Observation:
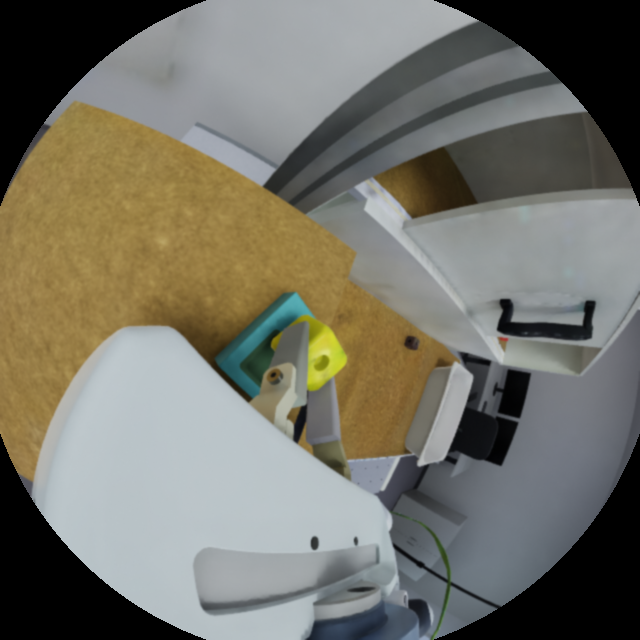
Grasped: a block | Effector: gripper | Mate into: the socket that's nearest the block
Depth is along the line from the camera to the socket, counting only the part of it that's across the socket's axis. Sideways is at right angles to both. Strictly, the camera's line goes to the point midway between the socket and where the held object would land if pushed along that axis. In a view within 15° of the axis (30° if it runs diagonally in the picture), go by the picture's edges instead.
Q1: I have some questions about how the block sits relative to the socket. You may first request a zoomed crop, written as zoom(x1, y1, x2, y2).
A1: zoom(190, 280, 380, 470)
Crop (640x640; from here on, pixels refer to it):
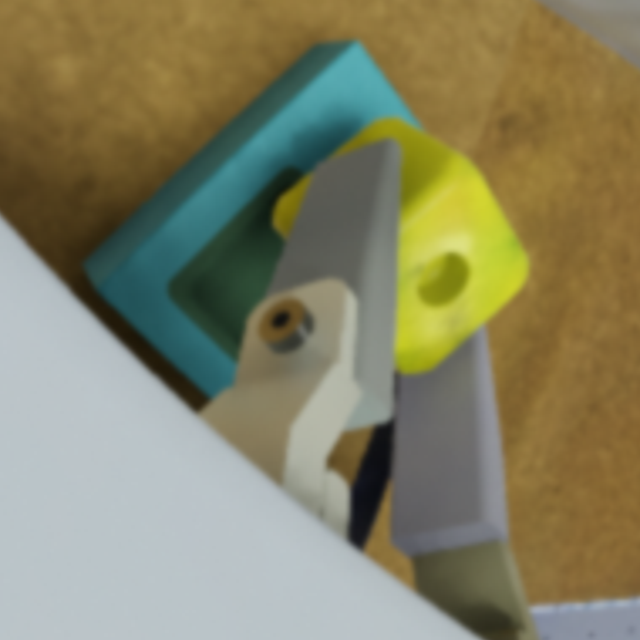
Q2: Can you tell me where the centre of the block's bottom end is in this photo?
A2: (362, 211)
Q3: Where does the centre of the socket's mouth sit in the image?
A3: (284, 286)
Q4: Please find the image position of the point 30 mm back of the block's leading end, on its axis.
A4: (427, 266)
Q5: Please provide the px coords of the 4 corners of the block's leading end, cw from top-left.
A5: (261, 208), (385, 107), (451, 213), (342, 306)
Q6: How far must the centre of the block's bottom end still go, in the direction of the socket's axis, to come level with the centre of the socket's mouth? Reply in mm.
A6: 21.7 mm
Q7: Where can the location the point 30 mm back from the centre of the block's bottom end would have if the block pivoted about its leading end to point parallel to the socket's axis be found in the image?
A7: (430, 233)
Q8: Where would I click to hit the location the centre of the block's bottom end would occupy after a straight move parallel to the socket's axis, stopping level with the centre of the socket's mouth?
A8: (324, 198)
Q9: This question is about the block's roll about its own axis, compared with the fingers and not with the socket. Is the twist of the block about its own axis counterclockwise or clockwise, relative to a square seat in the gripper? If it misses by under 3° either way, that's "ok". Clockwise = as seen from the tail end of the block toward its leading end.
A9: ok
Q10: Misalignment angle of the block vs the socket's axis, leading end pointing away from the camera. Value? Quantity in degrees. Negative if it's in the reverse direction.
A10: -6
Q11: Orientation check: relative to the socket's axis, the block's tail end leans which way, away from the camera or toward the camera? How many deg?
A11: away, 6°
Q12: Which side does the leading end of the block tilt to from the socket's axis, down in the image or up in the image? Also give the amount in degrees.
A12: up, 12°
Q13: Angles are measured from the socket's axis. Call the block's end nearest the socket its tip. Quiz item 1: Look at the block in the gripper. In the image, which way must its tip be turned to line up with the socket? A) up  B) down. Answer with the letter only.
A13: B
